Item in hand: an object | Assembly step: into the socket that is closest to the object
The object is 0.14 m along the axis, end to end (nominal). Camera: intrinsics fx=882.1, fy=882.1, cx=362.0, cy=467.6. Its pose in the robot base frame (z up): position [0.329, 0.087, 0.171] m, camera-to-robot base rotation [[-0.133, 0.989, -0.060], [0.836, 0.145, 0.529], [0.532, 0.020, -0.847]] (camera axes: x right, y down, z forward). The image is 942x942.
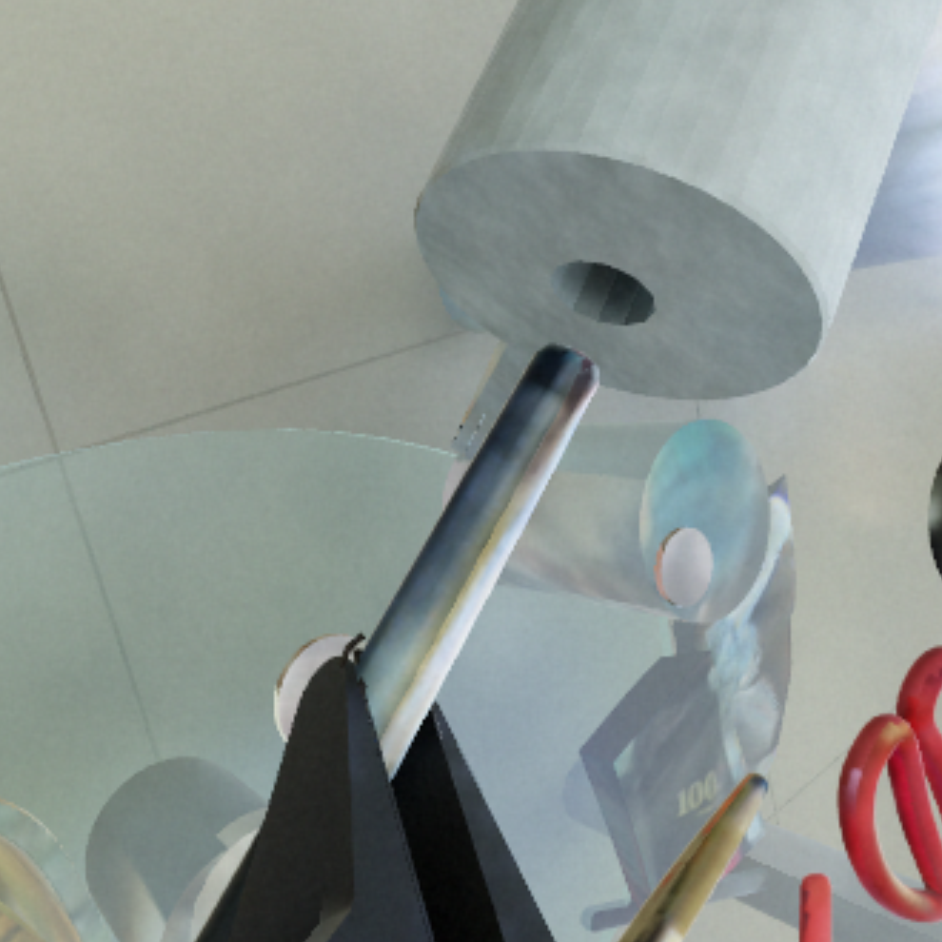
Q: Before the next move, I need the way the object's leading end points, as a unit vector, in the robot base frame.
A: [-0.93, 0.25, 0.27]
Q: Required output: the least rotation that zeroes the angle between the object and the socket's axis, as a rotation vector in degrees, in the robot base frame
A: [-6, -15, -5]
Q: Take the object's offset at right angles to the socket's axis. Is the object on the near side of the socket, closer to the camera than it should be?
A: Yes
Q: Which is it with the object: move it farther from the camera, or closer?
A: Move it farther from the camera, 5.2 mm.
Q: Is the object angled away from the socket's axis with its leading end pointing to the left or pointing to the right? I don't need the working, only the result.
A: right
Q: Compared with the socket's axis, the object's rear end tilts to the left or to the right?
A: left
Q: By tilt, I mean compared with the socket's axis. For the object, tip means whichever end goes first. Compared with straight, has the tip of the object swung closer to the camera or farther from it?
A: closer
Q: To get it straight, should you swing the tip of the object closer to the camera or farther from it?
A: farther
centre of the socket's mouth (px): (601, 294)
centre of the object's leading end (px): (575, 351)
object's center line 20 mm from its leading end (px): (478, 527)
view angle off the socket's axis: 60.0 degrees
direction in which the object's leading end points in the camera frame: [0.48, -0.88, -0.04]
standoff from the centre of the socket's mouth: 9.9 mm
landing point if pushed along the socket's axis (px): (610, 269)
